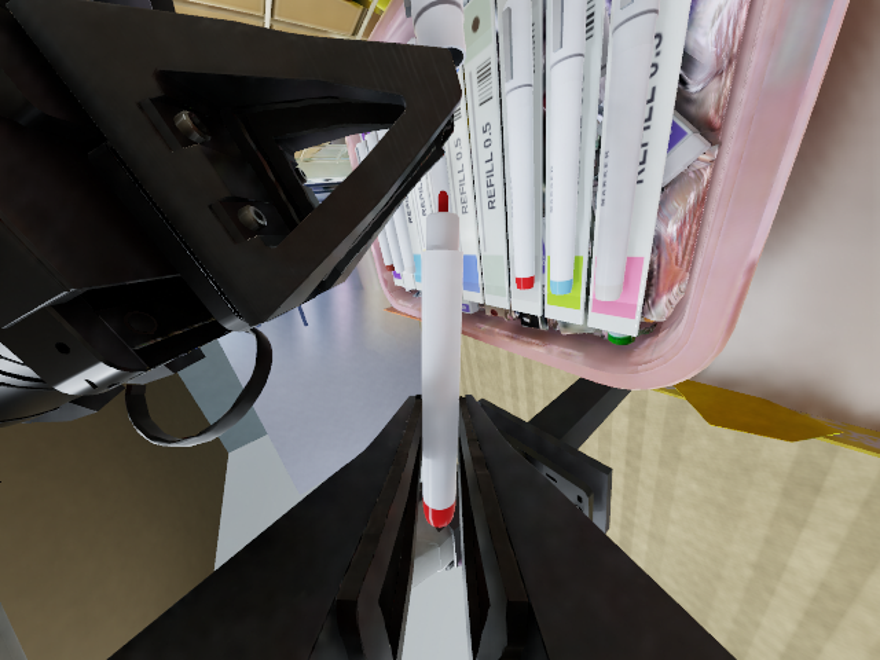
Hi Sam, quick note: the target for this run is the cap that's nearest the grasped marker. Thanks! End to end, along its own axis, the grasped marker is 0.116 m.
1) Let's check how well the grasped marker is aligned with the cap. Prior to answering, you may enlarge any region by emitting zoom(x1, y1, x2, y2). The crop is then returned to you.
zoom(140, 0, 630, 490)
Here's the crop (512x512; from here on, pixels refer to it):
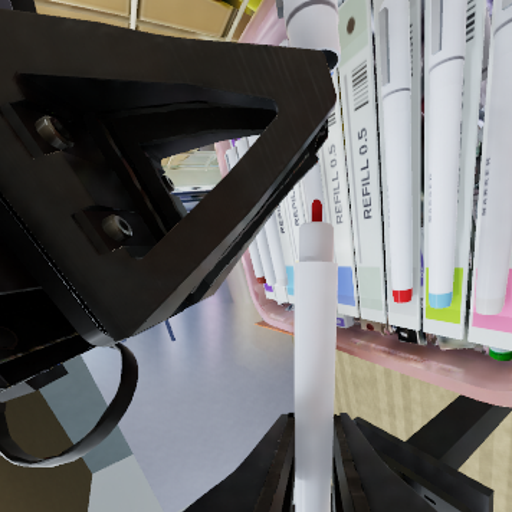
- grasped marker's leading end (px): (316, 199)
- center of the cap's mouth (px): (317, 64)
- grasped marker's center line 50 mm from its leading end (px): (314, 366)
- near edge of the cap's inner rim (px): (316, 50)
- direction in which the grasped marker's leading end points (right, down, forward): [0.01, -0.98, -0.19]
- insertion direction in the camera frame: [-0.17, -0.93, -0.33]
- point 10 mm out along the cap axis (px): (323, 108)
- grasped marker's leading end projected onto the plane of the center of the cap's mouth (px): (294, 48)
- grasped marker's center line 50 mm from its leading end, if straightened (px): (341, 357)

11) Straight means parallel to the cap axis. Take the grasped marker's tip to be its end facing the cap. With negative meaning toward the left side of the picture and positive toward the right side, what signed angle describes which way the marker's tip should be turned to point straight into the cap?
-9.9°

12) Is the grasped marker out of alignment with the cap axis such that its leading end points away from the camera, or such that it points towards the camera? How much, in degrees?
away, 9.2°

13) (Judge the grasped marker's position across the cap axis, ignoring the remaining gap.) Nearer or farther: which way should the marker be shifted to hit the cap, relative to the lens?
Farther

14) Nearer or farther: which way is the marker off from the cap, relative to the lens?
Nearer
